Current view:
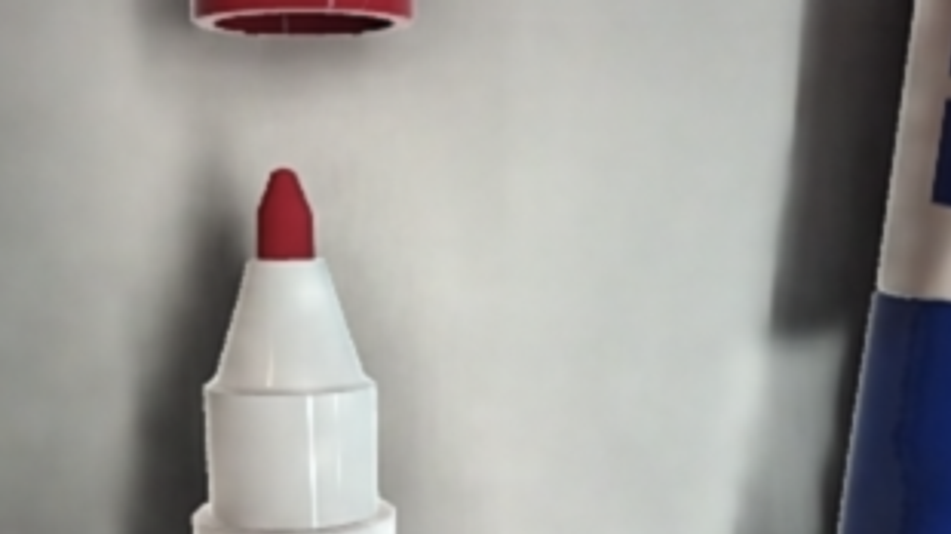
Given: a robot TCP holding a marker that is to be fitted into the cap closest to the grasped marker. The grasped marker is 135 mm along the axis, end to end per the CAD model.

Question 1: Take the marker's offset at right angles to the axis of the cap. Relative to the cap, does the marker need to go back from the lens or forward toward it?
Back from the lens, 3.4 mm.
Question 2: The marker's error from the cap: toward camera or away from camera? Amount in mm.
Toward camera, 3.4 mm.
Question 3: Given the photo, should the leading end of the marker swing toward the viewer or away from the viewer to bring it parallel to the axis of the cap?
Toward
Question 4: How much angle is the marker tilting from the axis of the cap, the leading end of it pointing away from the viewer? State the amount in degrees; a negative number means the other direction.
3
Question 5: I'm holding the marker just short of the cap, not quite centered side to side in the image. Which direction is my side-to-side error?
Leftward.
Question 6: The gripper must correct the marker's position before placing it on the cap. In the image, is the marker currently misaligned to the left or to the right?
To the left
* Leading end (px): (283, 167)
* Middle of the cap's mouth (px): (304, 24)
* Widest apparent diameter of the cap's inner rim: 181 px
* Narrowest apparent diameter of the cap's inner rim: 23 px
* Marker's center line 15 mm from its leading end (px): (290, 391)
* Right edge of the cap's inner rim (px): (394, 24)
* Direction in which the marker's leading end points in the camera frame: [-0.01, -0.96, -0.27]
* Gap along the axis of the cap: 0.0092 m
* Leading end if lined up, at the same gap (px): (308, 167)
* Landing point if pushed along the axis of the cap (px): (277, 17)
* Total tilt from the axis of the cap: 3 degrees
